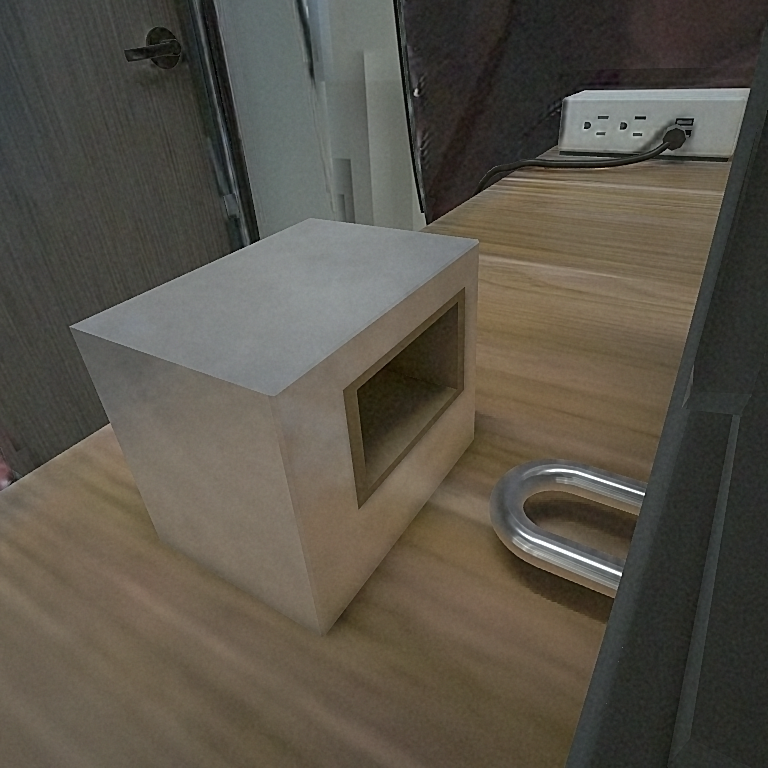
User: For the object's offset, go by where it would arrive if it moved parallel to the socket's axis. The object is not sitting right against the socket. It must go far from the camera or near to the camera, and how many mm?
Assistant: Near to the camera, by 20.8 mm.

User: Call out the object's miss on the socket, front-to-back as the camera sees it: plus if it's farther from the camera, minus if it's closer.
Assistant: +20.8 mm

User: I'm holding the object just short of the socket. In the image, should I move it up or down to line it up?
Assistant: up

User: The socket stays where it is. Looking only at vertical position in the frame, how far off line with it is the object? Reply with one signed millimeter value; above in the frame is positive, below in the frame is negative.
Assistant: -16.6 mm

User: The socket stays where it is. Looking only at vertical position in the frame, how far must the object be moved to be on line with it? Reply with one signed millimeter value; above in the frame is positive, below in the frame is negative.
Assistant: +16.6 mm
